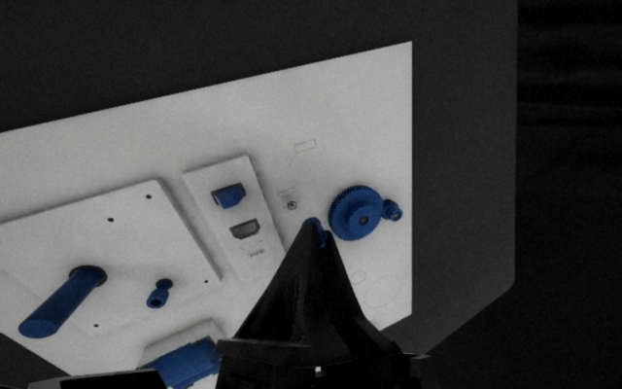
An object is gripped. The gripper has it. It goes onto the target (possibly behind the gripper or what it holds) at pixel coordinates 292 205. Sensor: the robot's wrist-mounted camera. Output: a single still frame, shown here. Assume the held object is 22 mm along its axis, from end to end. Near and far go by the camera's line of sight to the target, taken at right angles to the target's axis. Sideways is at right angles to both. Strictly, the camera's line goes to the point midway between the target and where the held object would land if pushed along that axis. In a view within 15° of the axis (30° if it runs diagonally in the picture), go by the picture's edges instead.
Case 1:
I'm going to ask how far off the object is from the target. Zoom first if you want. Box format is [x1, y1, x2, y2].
[250, 170, 350, 270]
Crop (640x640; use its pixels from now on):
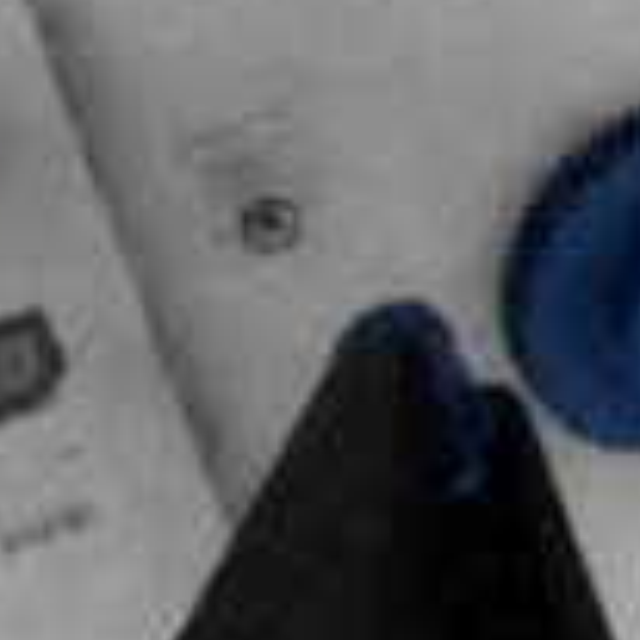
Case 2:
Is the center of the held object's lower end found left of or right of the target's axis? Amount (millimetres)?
5 mm right
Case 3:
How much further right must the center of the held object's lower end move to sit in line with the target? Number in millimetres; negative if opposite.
-5
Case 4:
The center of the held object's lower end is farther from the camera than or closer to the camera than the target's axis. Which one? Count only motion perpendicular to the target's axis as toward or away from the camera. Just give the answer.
Farther
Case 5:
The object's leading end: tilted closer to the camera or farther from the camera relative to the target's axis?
Closer
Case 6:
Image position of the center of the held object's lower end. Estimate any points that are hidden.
(387, 347)
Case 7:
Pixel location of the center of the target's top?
(271, 228)
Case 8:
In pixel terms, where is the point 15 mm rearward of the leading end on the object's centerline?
(440, 434)
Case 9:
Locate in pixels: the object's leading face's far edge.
(408, 385)
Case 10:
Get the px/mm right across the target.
7.4
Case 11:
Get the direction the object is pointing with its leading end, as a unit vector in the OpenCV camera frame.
[-0.38, -0.50, 0.77]
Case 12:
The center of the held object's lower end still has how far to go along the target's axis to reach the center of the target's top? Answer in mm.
29 mm
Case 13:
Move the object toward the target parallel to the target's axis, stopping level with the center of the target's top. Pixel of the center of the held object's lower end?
(323, 242)
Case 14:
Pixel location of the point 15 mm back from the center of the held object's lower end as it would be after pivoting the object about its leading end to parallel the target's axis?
(429, 417)
